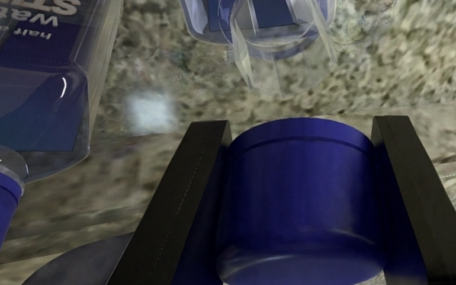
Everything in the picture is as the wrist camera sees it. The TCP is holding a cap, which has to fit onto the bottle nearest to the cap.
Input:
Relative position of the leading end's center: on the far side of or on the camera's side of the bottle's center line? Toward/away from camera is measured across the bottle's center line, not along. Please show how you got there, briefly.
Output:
Leading end at [302, 161], bottle at [289, 62]
Gap along the axis ≈ 26.0 mm
Pushed straight on, it lands at [281, 80]
Its miss has a component of 15.1 px away from the camera
Scale that way ≈ 2.87 px/mm
Offset = 15.1 / 2.87 = 5.3 mm
Answer: far side
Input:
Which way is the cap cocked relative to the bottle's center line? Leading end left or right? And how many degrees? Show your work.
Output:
Leading end at [302, 161]
20 mm back along its center line: [302, 262]
If it were straight, that would be at [326, 256]
The difference has a component of 25.1 px left
At about 5.78 px/mm, that's 25.1 / 5.78 = 4.3 mm
Its tail end leans asin(4.3 / 20) = 12° that way, so its leading end points right
Answer: right, 12°
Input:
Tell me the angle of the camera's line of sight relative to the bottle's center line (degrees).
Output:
41°
